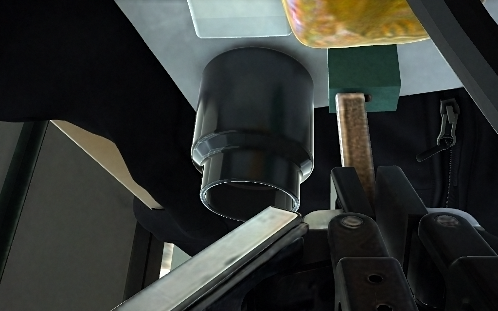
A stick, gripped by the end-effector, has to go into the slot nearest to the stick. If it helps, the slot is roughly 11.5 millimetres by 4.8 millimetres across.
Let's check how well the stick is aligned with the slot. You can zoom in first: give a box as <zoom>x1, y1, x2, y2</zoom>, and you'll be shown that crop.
<zoom>260, 30, 420, 190</zoom>
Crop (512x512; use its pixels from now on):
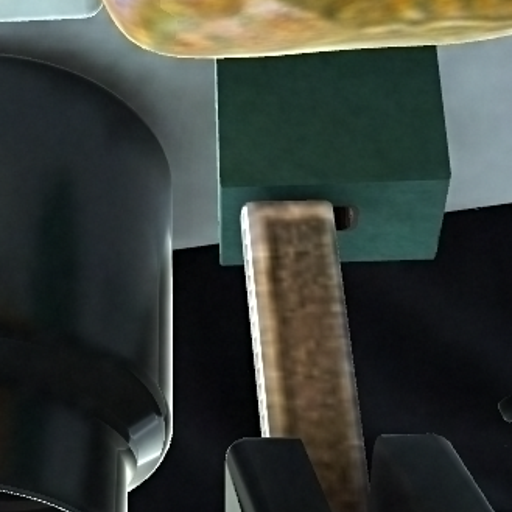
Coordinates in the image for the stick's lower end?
(285, 207)
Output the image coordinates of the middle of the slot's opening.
(303, 219)
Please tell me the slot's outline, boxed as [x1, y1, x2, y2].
[254, 206, 353, 233]
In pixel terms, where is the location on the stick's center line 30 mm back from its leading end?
(310, 431)
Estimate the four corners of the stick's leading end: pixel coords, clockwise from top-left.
(241, 198), (333, 196), (328, 215), (238, 218)
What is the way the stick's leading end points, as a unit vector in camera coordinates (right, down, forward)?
[0.00, -0.87, 0.49]
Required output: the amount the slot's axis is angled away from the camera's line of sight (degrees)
53.6°
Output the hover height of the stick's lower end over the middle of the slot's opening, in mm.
1.2 mm
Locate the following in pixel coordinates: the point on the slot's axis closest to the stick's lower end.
(303, 228)
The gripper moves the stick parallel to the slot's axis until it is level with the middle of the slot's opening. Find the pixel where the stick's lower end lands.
(285, 198)
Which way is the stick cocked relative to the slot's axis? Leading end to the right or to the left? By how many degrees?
Left, 2.8°
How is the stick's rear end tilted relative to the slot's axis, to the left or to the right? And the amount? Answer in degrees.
Right, 2.8°
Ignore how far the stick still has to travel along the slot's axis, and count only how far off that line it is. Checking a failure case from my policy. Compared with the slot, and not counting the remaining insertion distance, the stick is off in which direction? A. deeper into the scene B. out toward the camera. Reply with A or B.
B
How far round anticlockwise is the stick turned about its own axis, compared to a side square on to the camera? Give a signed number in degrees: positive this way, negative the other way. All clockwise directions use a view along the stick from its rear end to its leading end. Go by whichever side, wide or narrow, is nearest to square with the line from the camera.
-10.1
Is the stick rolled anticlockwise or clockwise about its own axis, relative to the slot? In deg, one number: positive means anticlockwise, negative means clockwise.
-4.5
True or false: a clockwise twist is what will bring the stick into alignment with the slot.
False
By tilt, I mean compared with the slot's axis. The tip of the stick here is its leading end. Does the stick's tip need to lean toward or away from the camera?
It needs to lean away from the camera.
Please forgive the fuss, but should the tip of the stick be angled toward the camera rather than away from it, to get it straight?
No
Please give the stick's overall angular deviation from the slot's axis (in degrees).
3.3°
